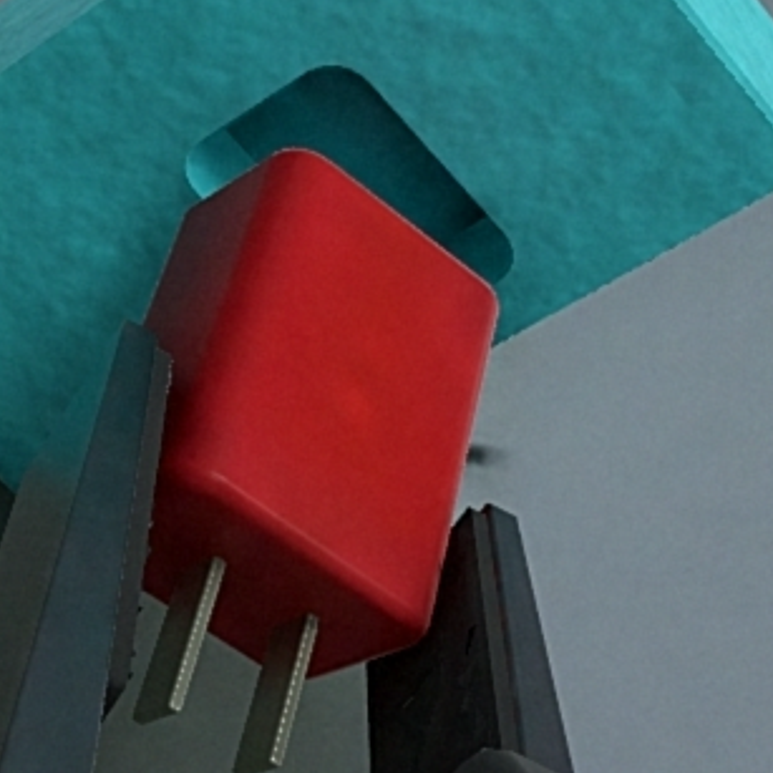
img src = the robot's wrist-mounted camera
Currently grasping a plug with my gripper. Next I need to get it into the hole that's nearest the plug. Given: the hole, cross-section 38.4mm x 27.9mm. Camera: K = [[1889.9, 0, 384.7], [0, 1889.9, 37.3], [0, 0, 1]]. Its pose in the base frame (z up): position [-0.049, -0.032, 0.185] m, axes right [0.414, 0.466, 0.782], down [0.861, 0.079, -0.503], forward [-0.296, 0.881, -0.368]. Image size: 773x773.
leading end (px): [343, 255]
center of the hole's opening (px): [350, 213]
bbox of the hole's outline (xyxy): [167, 49, 531, 361]
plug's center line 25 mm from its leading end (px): [292, 422]
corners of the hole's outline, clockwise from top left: [167, 162], [340, 49], [531, 263], [359, 361]
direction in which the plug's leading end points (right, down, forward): [0.21, -0.68, 0.70]
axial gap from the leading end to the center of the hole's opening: 6.4 mm
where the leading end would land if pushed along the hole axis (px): [348, 224]
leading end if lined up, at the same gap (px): [345, 243]
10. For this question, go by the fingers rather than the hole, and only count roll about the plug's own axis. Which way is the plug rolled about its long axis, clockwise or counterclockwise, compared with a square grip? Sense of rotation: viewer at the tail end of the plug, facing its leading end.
clockwise
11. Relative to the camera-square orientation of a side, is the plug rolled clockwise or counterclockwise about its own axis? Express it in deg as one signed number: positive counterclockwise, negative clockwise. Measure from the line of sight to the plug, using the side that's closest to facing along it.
-30.8
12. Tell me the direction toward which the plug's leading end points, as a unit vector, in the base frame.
[-0.70, 0.66, 0.25]
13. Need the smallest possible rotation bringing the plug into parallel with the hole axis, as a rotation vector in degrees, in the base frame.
[-11, -9, -6]
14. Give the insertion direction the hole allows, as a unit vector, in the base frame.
[-0.65, 0.76, 0.00]
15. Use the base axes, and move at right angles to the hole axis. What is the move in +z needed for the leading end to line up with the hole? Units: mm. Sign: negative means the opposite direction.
1.3
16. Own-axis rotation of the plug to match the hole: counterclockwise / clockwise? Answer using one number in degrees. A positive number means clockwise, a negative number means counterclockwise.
7.2
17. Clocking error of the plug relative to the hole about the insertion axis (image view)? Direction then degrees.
CCW 7.2 deg
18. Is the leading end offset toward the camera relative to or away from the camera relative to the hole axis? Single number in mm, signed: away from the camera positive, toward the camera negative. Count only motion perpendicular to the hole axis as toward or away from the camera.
1.8
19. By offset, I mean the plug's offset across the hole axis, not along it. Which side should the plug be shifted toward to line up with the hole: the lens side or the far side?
the lens side
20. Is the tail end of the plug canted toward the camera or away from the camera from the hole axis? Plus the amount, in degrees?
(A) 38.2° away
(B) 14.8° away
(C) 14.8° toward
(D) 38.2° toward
B
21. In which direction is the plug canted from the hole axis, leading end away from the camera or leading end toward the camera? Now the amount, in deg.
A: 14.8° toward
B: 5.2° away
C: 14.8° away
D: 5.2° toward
A
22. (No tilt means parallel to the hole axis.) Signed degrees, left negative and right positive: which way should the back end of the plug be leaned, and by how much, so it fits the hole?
+5.3°
